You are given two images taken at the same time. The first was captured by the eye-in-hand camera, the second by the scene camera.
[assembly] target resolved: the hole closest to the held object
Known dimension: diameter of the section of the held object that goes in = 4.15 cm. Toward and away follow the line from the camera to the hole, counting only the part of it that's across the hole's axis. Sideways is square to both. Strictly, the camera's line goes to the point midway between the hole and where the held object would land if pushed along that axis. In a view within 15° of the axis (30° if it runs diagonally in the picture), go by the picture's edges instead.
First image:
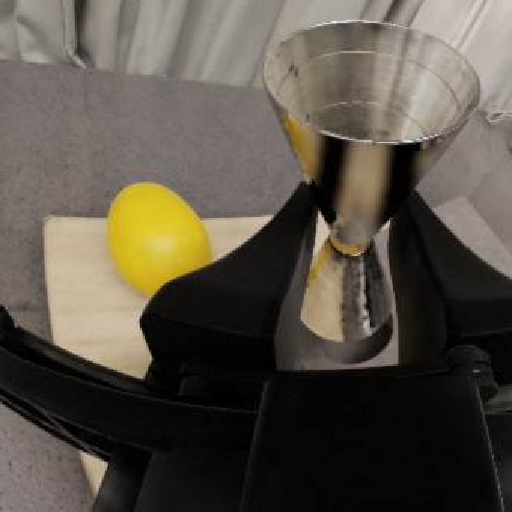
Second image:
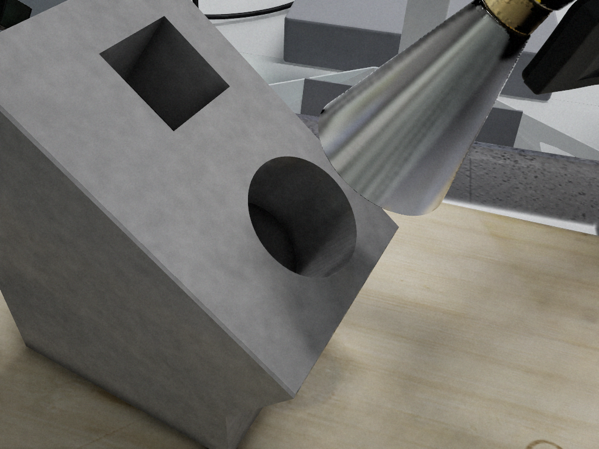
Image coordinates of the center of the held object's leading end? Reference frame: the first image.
(343, 297)
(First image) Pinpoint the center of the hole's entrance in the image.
(351, 326)
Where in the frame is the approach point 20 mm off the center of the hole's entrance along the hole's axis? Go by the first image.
(345, 311)
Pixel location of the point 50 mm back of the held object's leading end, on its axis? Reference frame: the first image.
(351, 235)
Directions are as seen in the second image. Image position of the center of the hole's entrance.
(305, 215)
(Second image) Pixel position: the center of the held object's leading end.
(383, 153)
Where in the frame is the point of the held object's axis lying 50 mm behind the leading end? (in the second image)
(512, 7)
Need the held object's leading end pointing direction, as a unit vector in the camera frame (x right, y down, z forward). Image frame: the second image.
[-0.46, 0.54, 0.70]
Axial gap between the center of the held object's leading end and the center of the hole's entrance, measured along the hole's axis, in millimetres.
39.1 mm
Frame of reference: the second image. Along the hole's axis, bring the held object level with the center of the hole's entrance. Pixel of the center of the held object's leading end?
(304, 209)
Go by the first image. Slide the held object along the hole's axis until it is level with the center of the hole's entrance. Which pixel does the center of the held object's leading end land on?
(355, 327)
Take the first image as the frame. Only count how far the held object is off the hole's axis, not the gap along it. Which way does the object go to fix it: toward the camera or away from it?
Away from the camera, 1.4 mm.
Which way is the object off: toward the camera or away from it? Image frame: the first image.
Toward the camera, 1.4 mm.
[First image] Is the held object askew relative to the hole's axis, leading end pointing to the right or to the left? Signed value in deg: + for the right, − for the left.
-11
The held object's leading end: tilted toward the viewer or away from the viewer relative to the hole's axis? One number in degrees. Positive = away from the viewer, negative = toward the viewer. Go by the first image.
5
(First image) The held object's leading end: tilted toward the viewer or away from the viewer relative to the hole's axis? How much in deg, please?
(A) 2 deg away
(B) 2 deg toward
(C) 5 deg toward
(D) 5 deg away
D
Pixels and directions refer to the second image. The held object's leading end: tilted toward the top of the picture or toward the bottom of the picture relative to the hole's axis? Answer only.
down
